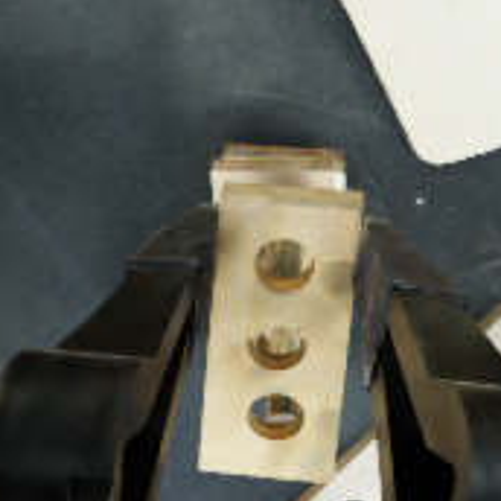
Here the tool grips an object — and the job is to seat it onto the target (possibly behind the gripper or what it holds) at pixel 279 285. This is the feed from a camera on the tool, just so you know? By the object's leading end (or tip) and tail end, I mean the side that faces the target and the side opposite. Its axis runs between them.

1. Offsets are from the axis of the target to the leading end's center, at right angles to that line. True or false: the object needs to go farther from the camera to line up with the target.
True
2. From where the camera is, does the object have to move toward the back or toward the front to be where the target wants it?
back
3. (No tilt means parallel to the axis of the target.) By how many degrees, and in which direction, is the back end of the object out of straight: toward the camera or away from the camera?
8°, toward the camera
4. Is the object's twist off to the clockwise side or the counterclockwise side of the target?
clockwise
